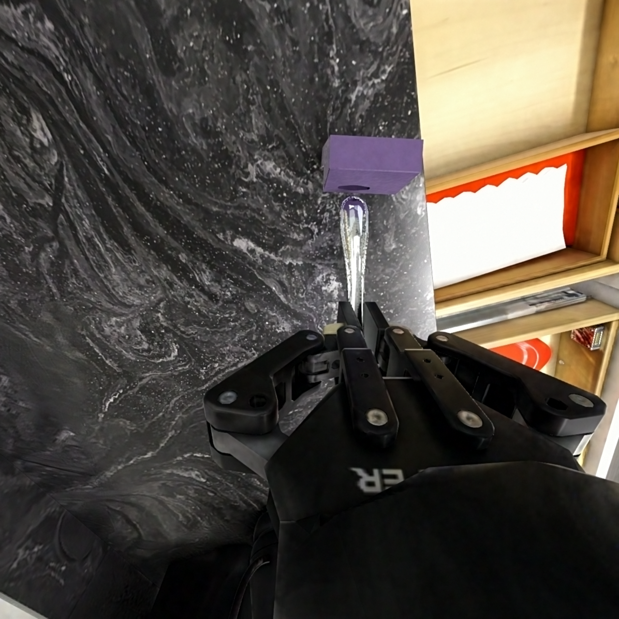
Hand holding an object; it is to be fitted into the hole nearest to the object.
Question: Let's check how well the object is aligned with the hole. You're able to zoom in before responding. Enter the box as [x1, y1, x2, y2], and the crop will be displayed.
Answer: [250, 170, 400, 320]
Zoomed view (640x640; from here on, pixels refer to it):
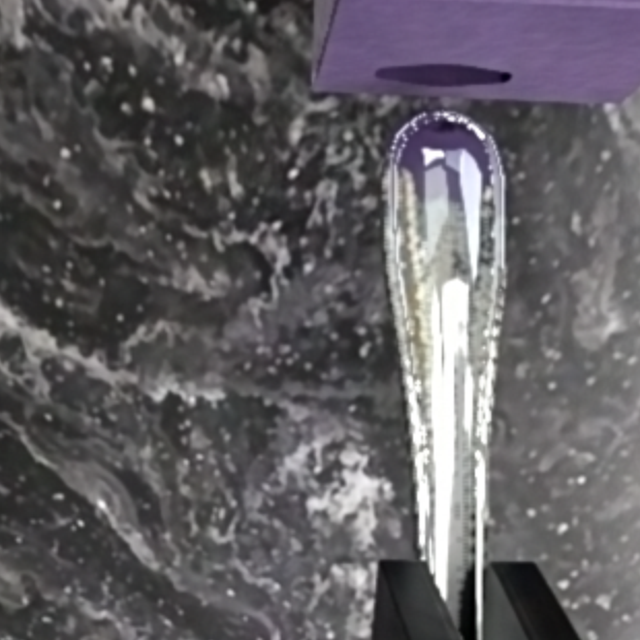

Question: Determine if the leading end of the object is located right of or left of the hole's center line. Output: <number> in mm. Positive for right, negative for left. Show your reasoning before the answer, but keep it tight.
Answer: Leading end at (440, 111), hole at (443, 75)
Gap along the axis ≈ 5.7 mm
Pushed straight in, it lands at (442, 75)
Its miss has a component of 0.9 px left
Scale that way ≈ 6.23 px/mm
Offset = 0.9 / 6.23 = 0.1 mm
Answer: -0.1

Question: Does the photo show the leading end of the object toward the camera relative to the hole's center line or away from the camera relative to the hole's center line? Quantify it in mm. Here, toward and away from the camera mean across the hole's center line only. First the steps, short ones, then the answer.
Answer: Leading end at (440, 111), hole at (443, 75)
Gap along the axis ≈ 5.7 mm
Pushed straight in, it lands at (442, 75)
Its miss has a component of 0.4 px toward the camera
Scale that way ≈ 2.08 px/mm
Offset = 0.4 / 2.08 = 0.2 mm
Answer: toward, 0.2 mm

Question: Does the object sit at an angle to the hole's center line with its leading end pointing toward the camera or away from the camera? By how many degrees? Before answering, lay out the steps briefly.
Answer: If it were straight, the object would be seen about 74° from end-on
It's seen about 56° from end-on
Its back end leans 74 - 56 = 18° toward the camera, so its leading end points away from the camera
Answer: away, 18°

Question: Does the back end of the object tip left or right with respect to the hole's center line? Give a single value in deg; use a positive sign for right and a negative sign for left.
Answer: 4

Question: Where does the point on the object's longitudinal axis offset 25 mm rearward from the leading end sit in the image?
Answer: (445, 252)

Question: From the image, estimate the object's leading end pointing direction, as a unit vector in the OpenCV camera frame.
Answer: [0.01, -0.98, 0.21]

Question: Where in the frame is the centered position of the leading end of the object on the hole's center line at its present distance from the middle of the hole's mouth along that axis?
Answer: (441, 112)

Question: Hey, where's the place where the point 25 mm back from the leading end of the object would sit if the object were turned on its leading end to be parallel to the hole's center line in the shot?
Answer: (433, 269)
